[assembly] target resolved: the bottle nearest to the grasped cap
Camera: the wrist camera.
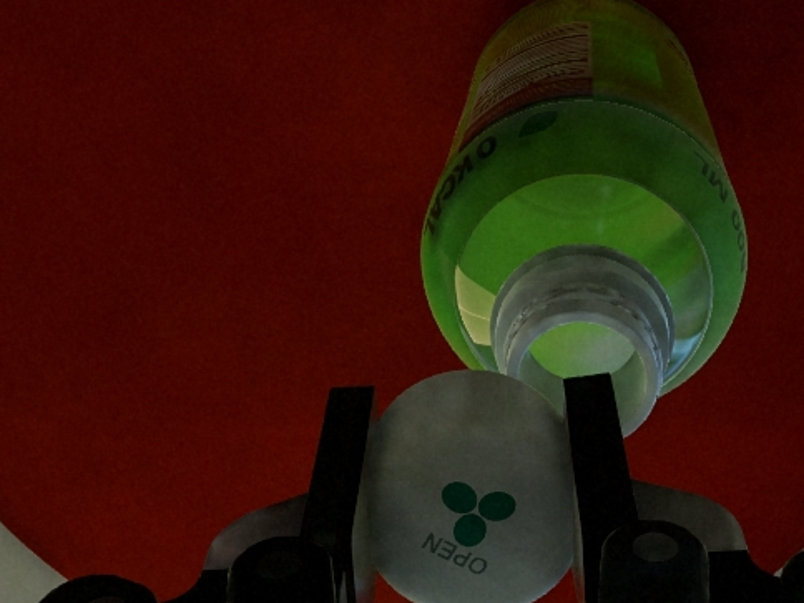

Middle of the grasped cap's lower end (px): (471, 461)
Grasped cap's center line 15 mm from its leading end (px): (471, 515)
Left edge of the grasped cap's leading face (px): (367, 455)
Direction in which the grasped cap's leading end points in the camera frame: [0.02, -0.31, 0.95]
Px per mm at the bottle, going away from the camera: 5.6
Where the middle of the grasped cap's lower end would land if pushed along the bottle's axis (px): (485, 377)
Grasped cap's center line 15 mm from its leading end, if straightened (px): (462, 517)
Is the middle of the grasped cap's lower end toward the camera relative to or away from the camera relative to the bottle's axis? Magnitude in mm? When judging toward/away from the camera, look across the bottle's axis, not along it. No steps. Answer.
Away, 0.9 mm
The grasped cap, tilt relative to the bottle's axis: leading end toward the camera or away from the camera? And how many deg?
Away, 1 deg
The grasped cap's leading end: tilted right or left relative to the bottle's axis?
Left
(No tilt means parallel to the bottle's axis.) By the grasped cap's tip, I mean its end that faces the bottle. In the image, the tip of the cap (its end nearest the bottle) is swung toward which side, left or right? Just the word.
left
